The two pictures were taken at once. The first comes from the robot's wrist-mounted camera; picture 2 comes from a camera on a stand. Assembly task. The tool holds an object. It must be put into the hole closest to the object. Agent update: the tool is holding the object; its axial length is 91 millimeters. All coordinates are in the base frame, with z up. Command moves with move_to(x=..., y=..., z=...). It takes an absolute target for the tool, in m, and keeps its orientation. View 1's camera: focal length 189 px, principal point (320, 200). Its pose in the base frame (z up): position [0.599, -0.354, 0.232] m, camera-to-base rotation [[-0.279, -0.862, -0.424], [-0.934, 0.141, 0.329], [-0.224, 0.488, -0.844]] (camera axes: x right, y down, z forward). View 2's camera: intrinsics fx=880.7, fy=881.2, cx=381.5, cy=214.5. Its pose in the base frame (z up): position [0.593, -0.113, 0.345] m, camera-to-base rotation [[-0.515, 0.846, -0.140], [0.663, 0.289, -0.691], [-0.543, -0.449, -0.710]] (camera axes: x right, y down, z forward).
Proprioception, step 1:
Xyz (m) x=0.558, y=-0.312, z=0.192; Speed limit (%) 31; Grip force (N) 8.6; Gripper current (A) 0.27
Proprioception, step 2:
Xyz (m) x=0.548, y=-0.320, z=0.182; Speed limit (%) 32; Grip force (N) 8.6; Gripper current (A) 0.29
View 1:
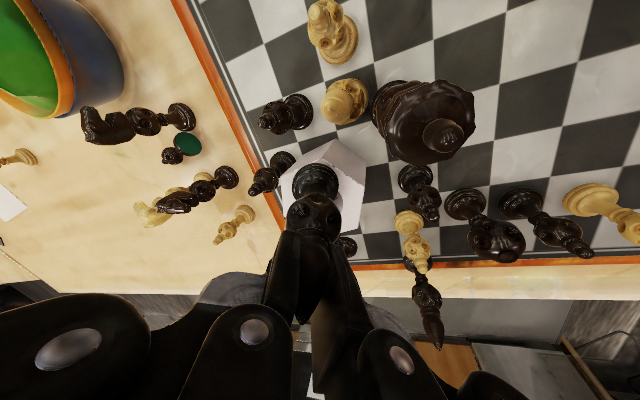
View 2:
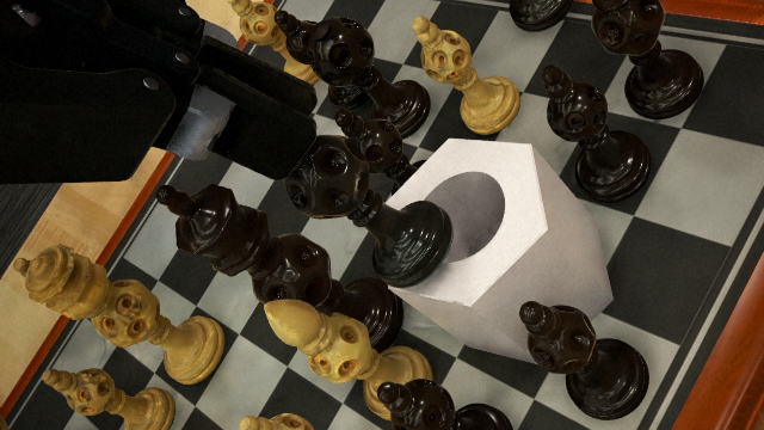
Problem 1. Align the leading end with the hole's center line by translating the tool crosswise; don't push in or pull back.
move_to(x=0.531, y=-0.316, z=0.182)
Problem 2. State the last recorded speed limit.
32%
